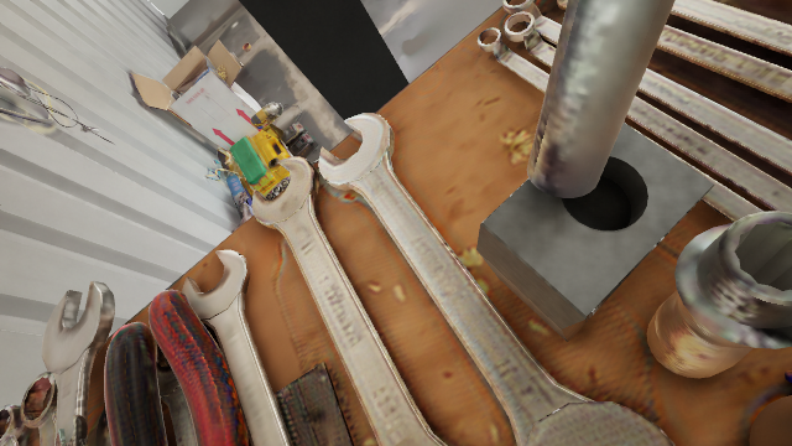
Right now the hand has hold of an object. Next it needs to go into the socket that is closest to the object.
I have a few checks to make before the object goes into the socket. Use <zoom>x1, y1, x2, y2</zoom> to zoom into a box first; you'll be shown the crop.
<zoom>370, 0, 740, 370</zoom>
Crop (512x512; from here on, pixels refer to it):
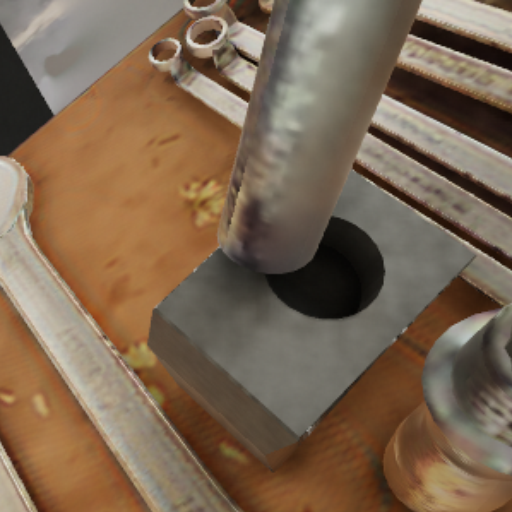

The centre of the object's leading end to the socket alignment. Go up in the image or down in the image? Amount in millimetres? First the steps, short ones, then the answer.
Leading end at (266, 238), socket at (322, 265)
Gap along the axis ≈ 3.4 mm
Pushed straight in, it lands at (262, 245)
Its miss has a component of 23.4 px up in the image
Scale that way ≈ 4.39 px/mm
Offset = 23.4 / 4.39 = 5.3 mm
Final answer: 5.3 mm down

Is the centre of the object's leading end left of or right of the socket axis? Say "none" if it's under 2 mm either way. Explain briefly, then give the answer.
Leading end at (266, 238), socket at (322, 265)
Gap along the axis ≈ 3.4 mm
Pushed straight in, it lands at (262, 245)
Its miss has a component of 56.8 px left
Scale that way ≈ 4.99 px/mm
Offset = 56.8 / 4.99 = 11.4 mm
Final answer: left

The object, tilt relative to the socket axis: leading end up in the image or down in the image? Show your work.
Leading end at (266, 238)
30 mm back along its center line: (308, 111)
If it were straight, that would be at (310, 153)
The difference has a component of 48.5 px up in the image
At about 5.25 px/mm, that's 48.5 / 5.25 = 9.2 mm
Its rear end leans asin(9.2 / 30) = 18° that way, so its leading end points down in the image
Final answer: down

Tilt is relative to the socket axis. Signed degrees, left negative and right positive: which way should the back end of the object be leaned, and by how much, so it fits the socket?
-3°

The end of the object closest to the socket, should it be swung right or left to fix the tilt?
It should be swung right.

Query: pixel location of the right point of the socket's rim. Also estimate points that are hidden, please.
(384, 262)

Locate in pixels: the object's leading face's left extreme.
(217, 239)

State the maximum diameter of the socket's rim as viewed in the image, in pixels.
124

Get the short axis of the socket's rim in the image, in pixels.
103

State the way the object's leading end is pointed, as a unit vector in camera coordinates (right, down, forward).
[0.08, 0.61, 0.79]

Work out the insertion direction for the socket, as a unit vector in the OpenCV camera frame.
[0.14, 0.33, 0.93]

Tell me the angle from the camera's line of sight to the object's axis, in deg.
46

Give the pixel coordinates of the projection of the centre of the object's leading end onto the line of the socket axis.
(328, 258)
